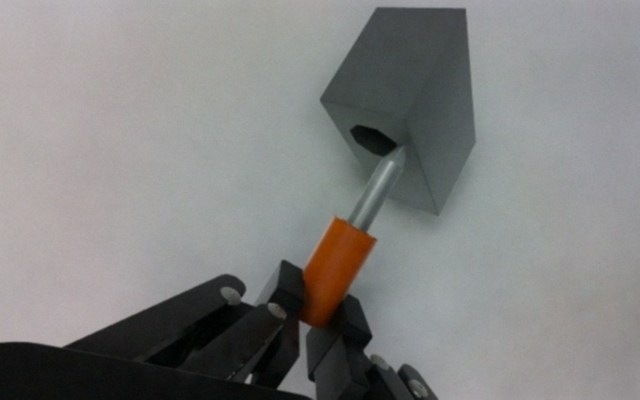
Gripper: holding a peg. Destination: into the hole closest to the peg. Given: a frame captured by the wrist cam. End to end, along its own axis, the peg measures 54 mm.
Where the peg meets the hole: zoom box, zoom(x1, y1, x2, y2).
zoom(270, 80, 480, 290)
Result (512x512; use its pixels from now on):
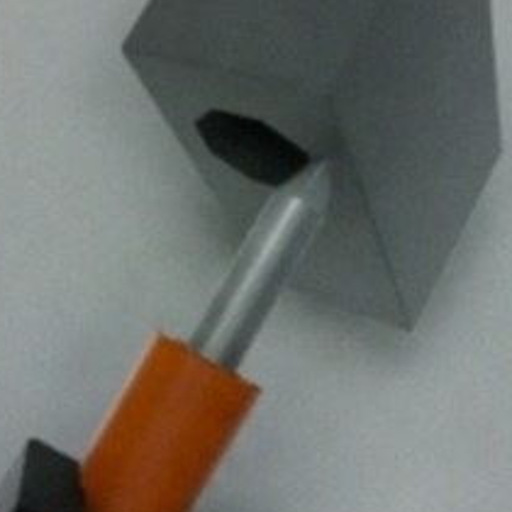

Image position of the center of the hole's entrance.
(255, 152)

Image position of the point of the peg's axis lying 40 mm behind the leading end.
(148, 465)

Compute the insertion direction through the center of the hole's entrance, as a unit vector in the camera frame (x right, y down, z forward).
[0.49, -0.85, 0.18]

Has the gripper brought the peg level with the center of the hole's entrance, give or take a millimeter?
yes

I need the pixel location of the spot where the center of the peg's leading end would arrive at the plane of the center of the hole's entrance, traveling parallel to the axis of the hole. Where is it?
(329, 152)

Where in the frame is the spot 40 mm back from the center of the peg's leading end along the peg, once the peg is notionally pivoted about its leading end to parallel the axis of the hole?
(151, 475)

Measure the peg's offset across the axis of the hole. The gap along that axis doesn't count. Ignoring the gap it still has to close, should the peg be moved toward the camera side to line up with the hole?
No

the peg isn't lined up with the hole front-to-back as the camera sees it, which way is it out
forward, toward the camera

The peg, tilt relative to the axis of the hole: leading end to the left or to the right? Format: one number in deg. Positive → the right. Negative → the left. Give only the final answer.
1

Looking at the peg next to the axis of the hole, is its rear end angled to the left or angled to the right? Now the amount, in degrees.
left, 1°

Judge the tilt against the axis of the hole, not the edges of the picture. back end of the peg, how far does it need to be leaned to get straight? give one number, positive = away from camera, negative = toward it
-12°

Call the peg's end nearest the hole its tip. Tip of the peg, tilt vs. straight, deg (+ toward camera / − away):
12°
